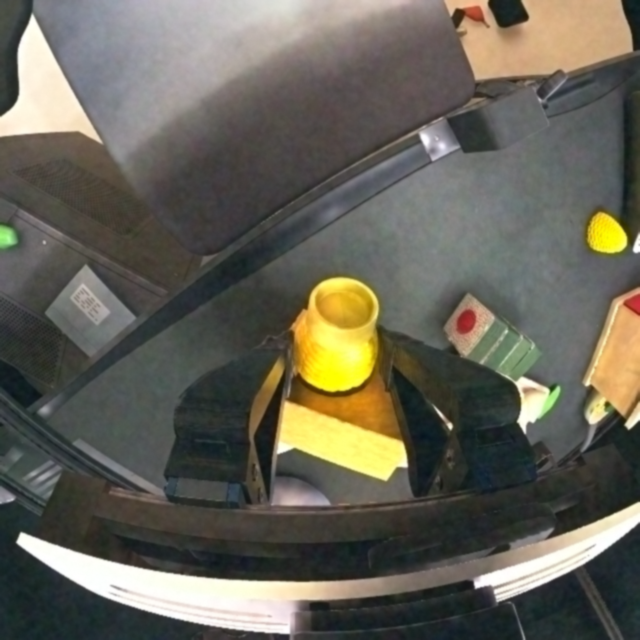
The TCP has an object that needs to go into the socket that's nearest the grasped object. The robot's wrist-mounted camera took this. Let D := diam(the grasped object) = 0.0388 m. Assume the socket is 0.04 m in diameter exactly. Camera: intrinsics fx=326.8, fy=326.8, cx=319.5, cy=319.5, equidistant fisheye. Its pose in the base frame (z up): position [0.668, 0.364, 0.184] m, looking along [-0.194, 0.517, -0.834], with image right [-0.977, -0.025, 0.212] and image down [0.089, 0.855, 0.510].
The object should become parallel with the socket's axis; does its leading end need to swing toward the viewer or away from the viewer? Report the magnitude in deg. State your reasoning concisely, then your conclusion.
If it were straight, the object would be seen about 42° from end-on
It's seen about 31° from end-on
Its back end leans 42 - 31 = 11° toward the viewer, so its leading end points away from the viewer
Answer: 11° toward
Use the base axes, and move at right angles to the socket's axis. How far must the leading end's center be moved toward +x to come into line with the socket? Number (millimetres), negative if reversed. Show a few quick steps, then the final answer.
Move to the right ≈ 0.5 mm, along [-0.94, 0.07, 0.33]
Move away from the viewer ≈ 0.1 mm, along [-0.34, -0.19, -0.92]
x: 0.5 × -0.94 + 0.1 × -0.34 = -0.5 mm
Answer: -0.5
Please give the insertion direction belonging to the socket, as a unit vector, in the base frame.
[0.00, 0.98, -0.20]
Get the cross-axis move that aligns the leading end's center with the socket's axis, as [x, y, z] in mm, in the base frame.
[-0.5, 0.0, 0.1]
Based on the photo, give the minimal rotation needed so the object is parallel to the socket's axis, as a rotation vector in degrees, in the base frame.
[11, 0, -2]
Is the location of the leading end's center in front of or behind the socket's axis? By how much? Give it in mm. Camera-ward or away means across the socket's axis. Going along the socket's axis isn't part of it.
0.1 mm in front
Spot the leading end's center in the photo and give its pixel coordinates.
(333, 355)
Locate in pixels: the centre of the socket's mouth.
(333, 362)
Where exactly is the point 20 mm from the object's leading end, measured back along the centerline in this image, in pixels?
(338, 331)
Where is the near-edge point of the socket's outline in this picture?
(328, 396)
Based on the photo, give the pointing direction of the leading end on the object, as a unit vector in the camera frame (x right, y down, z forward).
[-0.07, 0.59, 0.80]
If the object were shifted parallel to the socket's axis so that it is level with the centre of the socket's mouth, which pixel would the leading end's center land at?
(332, 362)
